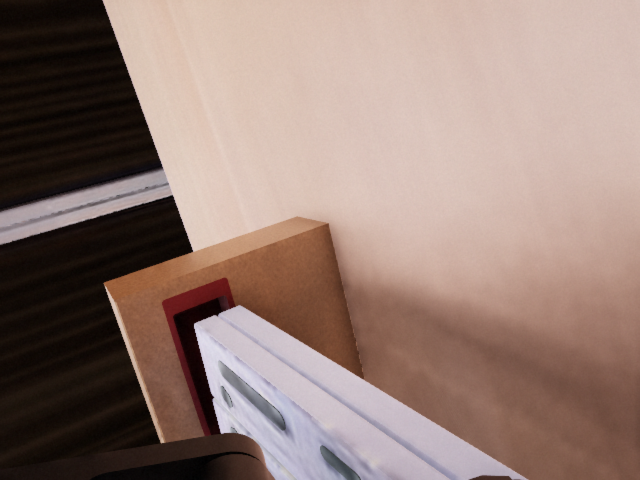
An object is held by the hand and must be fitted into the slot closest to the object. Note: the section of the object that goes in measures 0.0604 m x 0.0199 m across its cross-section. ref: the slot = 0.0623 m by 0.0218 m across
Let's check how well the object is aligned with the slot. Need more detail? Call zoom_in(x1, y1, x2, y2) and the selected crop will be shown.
zoom_in(80, 160, 400, 480)
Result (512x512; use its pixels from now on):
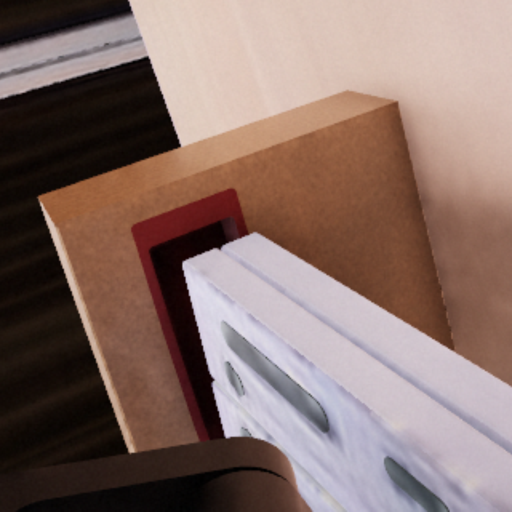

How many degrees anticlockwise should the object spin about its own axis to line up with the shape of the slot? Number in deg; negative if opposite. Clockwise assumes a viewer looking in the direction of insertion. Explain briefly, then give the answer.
Across its leading end, its midline runs from (207, 373) to (279, 338)
Matched to the slot, that would run from (208, 374) to (279, 337)
So it's rolled about 2° clockwise
So: 2

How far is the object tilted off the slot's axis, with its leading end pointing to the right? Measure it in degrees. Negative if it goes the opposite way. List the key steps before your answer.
Leading end at (244, 355)
50 mm back along its center line: (354, 452)
If it were straight, that would be at (328, 448)
The difference has a component of 27.4 px to the right
At about 4.81 px/mm, that's 27.4 / 4.81 = 5.7 mm
Its back end leans asin(5.7 / 50) = 7° that way, so its leading end points to the left
So: -7

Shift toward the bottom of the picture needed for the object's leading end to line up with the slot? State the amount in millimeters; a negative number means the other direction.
-1.1

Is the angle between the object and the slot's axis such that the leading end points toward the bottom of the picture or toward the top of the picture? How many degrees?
Up, 3°

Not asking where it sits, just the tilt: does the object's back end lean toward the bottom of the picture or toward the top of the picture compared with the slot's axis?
Down

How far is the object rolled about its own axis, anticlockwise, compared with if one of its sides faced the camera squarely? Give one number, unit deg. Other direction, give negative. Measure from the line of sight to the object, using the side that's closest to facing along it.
-29
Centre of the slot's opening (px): (226, 346)
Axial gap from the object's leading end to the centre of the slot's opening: 5.0 mm
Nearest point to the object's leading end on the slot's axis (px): (232, 353)
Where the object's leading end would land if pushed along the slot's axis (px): (237, 348)
